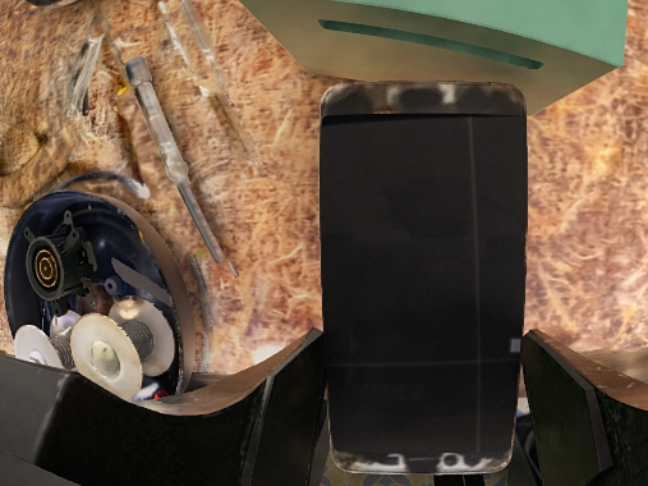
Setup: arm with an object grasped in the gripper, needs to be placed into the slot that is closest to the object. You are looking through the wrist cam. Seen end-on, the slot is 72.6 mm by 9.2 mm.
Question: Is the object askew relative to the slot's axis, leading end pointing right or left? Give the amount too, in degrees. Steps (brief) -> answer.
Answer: Leading end at (423, 82)
50 mm back along its center line: (423, 226)
If it were straight, that would be at (395, 223)
The difference has a component of 28.6 px right
At about 2.92 px/mm, that's 28.6 / 2.92 = 9.8 mm
Its tail end leans asin(9.8 / 50) = 11° that way, so its leading end points left
=> left, 11 degrees
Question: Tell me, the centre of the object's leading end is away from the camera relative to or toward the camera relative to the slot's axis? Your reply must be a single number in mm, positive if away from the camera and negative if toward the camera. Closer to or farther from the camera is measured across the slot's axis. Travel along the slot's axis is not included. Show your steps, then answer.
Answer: Leading end at (423, 82), slot at (430, 41)
Gap along the axis ≈ 10.5 mm
Pushed straight in, it lands at (429, 55)
Its miss has a component of 14.2 px away from the camera
Scale that way ≈ 0.95 px/mm
Offset = 14.2 / 0.95 = 14.9 mm
=> +14.9
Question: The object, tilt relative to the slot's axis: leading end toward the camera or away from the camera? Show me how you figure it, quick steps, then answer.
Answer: If it were straight, the object would be seen about 76° from end-on
It's seen about 73° from end-on
Its tail end leans 76 - 73 = 3° toward the camera, so its leading end points away from the camera
=> away
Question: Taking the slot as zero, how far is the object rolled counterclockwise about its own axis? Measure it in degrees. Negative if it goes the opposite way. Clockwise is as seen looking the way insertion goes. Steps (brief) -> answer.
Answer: Across its leading end, its midline runs from (332, 85) to (514, 85)
Matched to the slot, that would run from (331, 84) to (513, 85)
So it's rolled about 1° counterclockwise
=> +1
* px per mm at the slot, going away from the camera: 1.0
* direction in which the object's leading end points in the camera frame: [0.00, -1.00, -0.09]
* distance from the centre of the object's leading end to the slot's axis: 15.0 mm
